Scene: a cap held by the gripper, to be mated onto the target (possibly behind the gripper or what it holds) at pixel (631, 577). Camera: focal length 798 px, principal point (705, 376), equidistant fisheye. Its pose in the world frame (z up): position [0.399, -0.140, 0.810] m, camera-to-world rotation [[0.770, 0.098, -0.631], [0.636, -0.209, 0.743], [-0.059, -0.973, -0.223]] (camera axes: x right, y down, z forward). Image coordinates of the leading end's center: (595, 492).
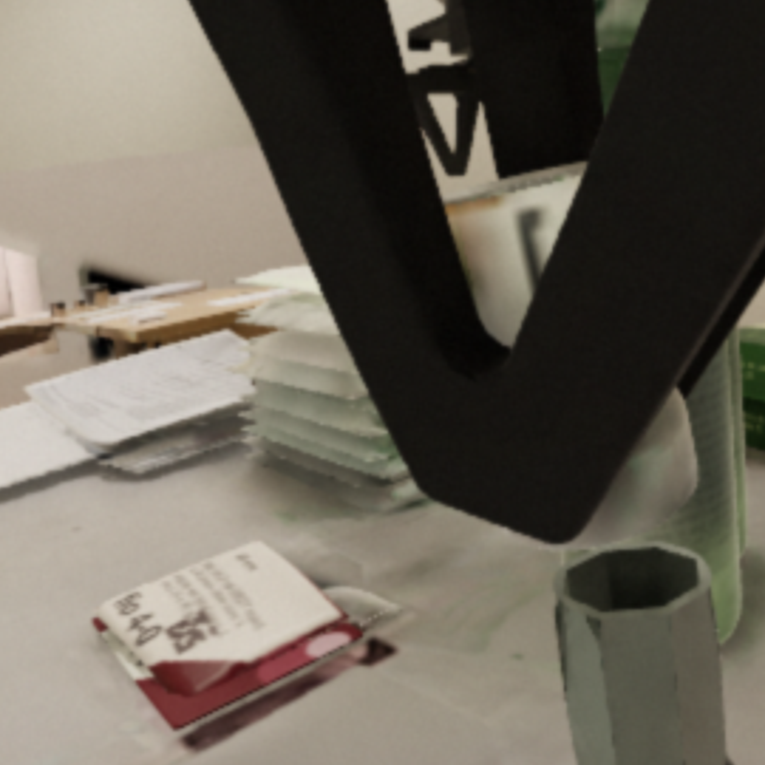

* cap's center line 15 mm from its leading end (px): (557, 342)
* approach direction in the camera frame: [0.06, 0.97, 0.22]
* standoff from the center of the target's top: 10.0 mm
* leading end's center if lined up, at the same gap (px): (621, 485)
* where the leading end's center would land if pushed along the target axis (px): (605, 585)
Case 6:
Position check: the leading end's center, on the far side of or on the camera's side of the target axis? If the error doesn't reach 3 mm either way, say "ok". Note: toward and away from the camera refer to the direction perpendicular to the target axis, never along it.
ok
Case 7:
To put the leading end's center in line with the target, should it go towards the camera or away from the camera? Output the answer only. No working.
away
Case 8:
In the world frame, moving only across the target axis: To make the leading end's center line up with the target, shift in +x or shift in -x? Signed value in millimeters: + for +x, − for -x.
+0.8
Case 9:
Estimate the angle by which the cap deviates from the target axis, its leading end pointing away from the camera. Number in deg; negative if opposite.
+5
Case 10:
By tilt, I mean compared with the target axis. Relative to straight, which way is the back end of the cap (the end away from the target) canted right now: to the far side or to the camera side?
Camera side
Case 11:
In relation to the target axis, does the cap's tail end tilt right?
no
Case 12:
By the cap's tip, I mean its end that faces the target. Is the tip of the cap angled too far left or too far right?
Too far right
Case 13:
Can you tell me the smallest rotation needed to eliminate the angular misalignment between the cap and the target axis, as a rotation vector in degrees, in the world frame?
[-9, 1, 0]
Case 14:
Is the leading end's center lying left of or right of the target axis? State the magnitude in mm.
left, 2.6 mm
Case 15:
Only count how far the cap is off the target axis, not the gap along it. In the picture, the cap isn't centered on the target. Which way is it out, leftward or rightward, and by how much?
Leftward, 2.6 mm
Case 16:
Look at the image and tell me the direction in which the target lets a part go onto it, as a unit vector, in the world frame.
[0.00, 0.00, -1.00]
